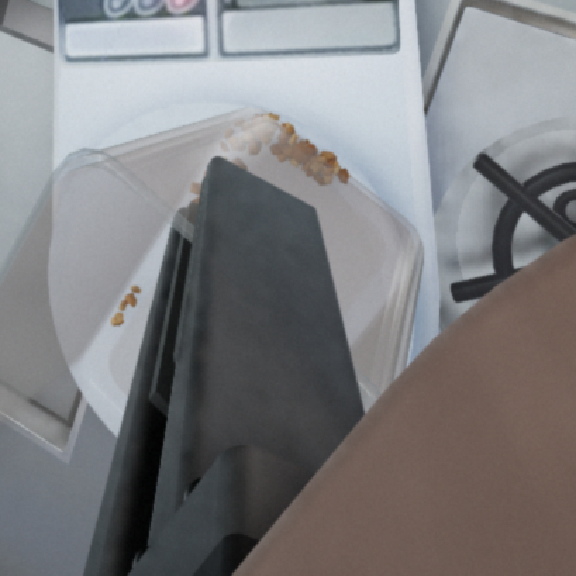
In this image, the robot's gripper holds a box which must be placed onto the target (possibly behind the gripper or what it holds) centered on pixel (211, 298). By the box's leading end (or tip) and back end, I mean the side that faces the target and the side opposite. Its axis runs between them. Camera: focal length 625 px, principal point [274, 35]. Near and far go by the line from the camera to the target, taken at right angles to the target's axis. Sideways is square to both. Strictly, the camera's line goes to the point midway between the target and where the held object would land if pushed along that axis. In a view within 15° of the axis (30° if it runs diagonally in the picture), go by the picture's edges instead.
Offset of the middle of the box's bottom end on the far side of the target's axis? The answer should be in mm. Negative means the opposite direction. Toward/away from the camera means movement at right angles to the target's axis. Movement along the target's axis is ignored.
-12.9

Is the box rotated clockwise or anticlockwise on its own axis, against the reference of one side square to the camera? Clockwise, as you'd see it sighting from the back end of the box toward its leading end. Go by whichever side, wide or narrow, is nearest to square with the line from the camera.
Anticlockwise

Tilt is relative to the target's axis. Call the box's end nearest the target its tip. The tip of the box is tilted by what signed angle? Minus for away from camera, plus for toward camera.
+6.3°
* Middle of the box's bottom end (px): [235, 310]
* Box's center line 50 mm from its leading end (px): [151, 408]
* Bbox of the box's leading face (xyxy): [77, 91, 440, 510]
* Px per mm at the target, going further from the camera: 2.5
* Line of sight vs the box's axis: 37.9°
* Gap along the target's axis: 15.1 mm
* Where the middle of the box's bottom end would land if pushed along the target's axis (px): [250, 292]
